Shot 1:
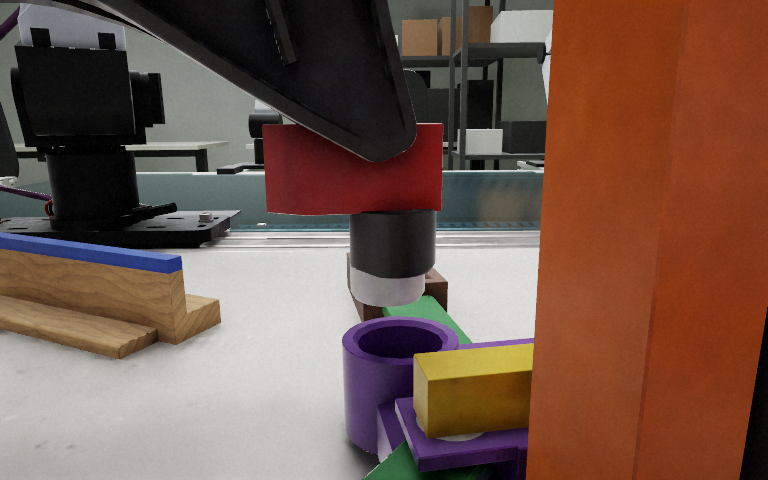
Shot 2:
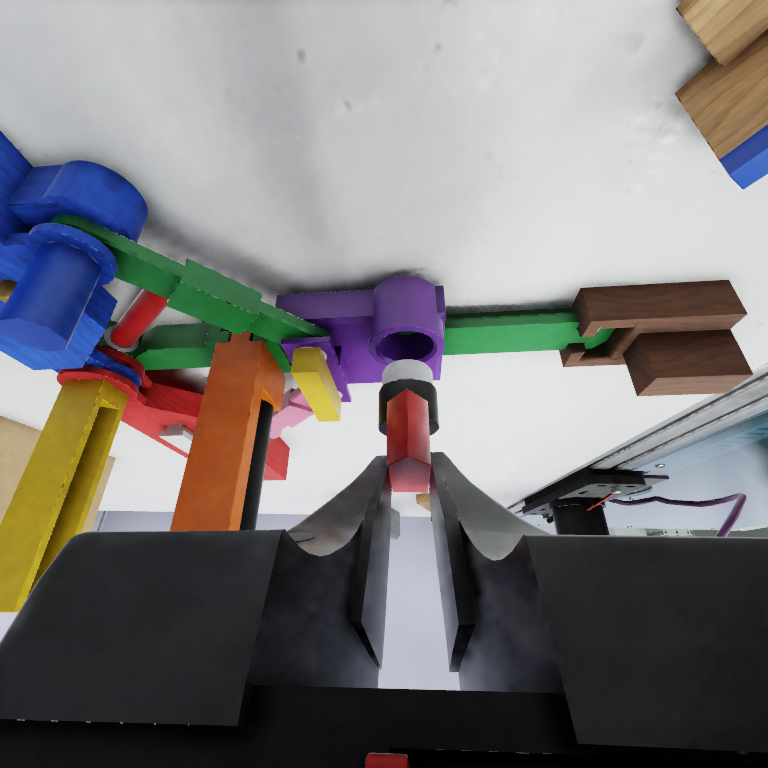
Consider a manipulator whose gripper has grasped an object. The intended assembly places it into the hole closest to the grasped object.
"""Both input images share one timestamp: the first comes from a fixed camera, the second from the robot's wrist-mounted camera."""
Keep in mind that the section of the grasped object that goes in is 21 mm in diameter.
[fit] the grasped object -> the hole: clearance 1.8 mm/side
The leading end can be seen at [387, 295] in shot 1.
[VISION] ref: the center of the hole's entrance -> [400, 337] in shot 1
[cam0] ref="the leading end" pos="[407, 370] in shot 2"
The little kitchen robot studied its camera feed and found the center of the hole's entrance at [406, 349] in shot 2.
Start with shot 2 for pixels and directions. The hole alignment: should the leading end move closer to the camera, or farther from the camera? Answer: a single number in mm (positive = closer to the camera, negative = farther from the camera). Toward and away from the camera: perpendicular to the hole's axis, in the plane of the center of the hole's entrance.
-3.7
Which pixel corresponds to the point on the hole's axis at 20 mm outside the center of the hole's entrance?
[407, 389]
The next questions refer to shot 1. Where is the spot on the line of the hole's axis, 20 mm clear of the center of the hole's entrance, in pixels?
[400, 271]
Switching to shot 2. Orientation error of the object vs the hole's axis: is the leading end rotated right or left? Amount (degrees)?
0 degrees
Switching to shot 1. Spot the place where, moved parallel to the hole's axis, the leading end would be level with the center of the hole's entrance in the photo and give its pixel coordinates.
[388, 338]
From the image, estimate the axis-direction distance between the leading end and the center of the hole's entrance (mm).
13.0 mm
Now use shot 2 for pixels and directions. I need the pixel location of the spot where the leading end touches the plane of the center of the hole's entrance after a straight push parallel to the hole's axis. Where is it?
[406, 345]
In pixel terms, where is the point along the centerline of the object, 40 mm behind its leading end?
[409, 462]
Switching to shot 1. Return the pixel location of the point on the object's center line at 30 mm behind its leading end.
[387, 191]
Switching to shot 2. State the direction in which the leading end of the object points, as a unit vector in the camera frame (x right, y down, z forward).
[0.01, -0.88, 0.47]
